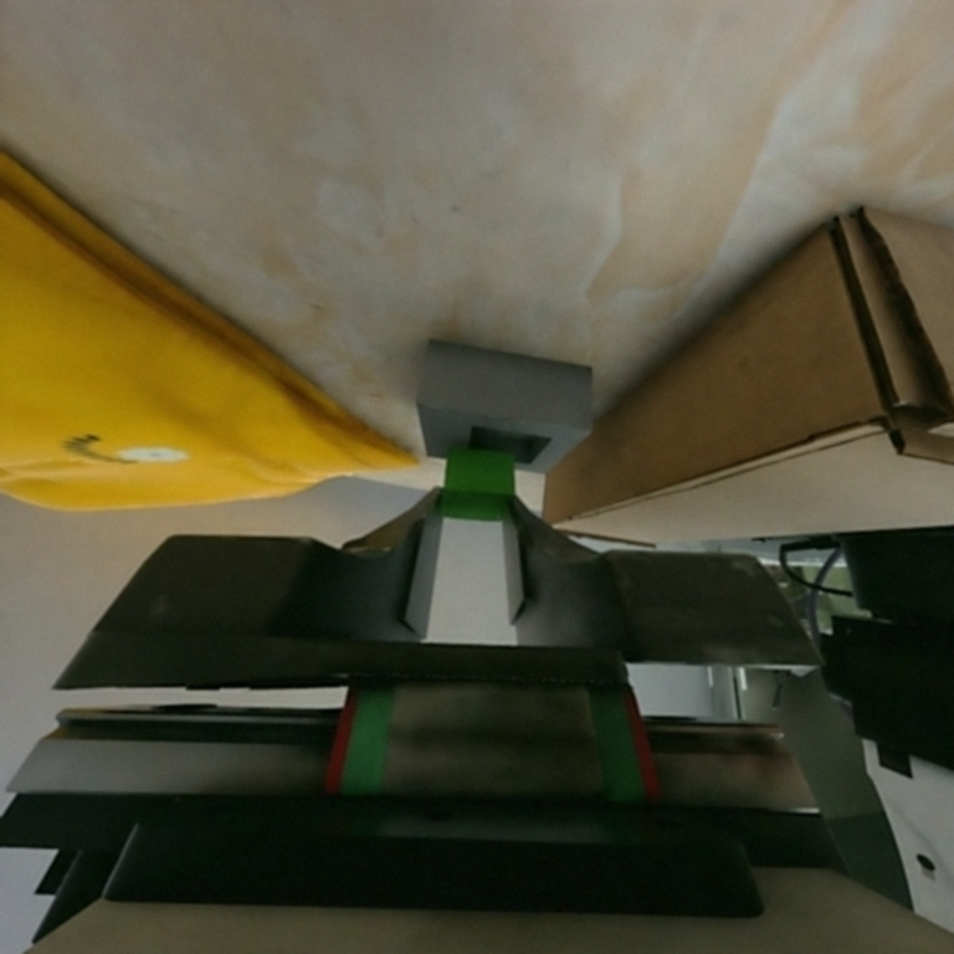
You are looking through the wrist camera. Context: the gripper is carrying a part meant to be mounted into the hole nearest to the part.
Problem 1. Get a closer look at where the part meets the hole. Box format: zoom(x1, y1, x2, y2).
zoom(380, 320, 600, 540)
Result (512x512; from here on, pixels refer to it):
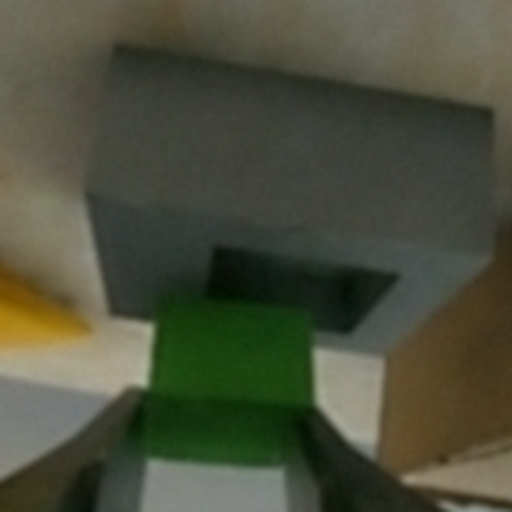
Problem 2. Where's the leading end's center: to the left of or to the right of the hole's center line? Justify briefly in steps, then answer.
Leading end at [223, 343], hole at [290, 296]
Gap along the axis ≈ 5.9 mm
Pushed straight in, it lands at [227, 319]
Its miss has a component of 60.2 px left
Scale that way ≈ 4.72 px/mm
Offset = 60.2 / 4.72 = 12.8 mm
Answer: left
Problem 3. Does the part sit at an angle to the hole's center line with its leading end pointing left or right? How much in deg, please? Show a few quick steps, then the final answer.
Leading end at [223, 343]
20 mm back along its center line: [221, 425]
If it were straight, that would be at [212, 432]
The difference has a component of 8.9 px right
At about 4.77 px/mm, that's 8.9 / 4.77 = 1.9 mm
Its rear end leans asin(1.9 / 20) = 5° that way, so its leading end points left
Answer: left, 5°
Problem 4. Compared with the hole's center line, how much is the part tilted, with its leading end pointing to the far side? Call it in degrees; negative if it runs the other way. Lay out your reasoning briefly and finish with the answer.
If it were straight, the part would be seen about 71° from end-on
It's seen about 57° from end-on
Its rear end leans 71 - 57 = 14° to the near side, so its leading end points to the far side
Answer: 14
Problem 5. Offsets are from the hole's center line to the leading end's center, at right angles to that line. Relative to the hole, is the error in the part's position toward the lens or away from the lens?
Away from the lens
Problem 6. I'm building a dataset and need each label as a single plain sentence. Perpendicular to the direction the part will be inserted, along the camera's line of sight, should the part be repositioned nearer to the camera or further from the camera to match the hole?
It should be repositioned nearer to the camera.
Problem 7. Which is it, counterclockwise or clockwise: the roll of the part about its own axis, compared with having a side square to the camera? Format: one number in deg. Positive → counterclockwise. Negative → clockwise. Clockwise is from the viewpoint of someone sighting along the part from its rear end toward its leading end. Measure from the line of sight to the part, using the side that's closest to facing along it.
-8
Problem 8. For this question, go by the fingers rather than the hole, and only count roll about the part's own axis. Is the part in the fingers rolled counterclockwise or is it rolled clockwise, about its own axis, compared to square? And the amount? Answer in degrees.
clockwise, 9°
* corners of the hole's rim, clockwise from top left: [213, 244], [403, 274], [349, 336], [201, 314]
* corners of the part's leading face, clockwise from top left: [157, 292], [312, 310], [277, 384], [148, 372]
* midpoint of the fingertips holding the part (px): [215, 385]
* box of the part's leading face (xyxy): [148, 292, 312, 384]
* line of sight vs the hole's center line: 66°
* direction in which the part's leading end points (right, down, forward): [0.02, -0.86, 0.52]
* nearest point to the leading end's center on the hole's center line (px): [287, 324]
